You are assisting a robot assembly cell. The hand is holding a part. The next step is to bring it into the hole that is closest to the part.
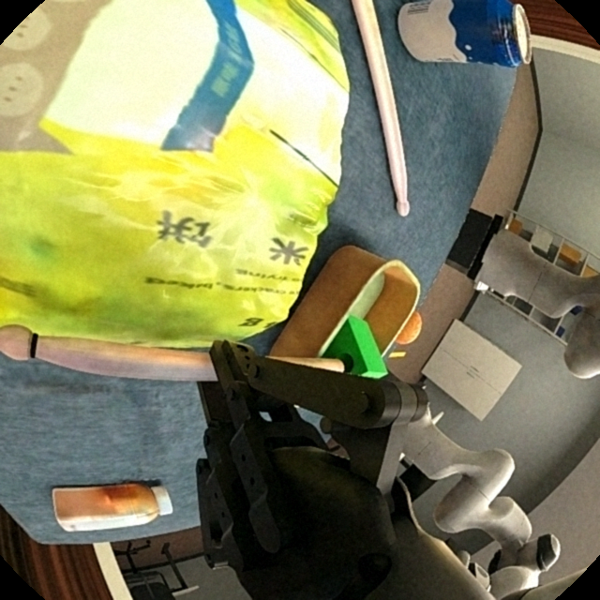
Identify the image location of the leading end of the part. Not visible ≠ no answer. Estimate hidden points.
[338, 367]

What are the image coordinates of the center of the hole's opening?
[343, 364]

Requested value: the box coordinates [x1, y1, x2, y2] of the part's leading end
[332, 360, 344, 374]

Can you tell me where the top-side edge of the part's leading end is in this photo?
[339, 360]

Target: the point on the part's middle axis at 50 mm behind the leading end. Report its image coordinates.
[302, 368]

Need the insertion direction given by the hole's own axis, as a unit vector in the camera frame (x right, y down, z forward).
[0.63, 0.27, 0.73]

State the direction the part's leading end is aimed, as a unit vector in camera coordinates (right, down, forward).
[0.64, 0.19, 0.74]

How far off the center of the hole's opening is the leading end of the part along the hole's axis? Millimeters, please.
5.9 mm

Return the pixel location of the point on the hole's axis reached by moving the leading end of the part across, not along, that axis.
[340, 363]

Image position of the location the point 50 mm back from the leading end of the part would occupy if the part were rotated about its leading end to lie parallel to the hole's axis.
[303, 363]

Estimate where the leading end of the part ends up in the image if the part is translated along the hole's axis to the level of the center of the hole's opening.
[341, 368]

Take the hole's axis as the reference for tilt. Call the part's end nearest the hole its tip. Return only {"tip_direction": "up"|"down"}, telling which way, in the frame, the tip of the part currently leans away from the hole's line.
{"tip_direction": "up"}

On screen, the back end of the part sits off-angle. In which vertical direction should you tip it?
Up

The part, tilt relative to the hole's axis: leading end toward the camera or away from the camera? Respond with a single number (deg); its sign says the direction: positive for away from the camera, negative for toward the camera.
0

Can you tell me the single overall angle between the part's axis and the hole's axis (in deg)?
5 deg
